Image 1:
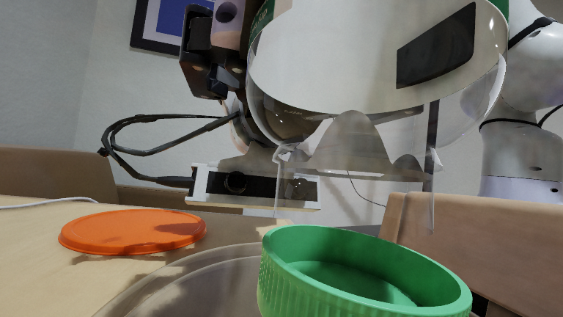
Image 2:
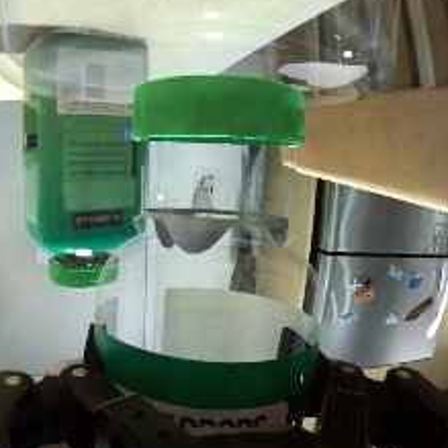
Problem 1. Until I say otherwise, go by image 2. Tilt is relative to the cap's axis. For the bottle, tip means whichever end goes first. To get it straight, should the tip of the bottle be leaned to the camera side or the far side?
Lean it 5° to the camera side.
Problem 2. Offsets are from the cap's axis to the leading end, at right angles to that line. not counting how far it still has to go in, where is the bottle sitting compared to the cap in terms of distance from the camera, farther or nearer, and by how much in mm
nearer, 5 mm
